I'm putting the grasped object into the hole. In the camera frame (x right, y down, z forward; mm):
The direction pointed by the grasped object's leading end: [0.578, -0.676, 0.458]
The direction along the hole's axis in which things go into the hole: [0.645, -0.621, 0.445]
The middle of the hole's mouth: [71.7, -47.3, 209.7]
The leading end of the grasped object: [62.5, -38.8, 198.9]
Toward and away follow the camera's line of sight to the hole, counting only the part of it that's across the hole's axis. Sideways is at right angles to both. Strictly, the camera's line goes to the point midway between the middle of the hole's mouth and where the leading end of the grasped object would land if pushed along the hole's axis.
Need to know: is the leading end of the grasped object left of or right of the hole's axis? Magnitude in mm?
0.2 mm right

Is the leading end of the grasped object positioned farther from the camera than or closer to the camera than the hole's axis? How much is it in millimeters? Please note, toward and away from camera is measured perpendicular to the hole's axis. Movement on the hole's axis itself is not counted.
4.1 mm closer

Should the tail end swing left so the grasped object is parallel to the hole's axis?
Yes
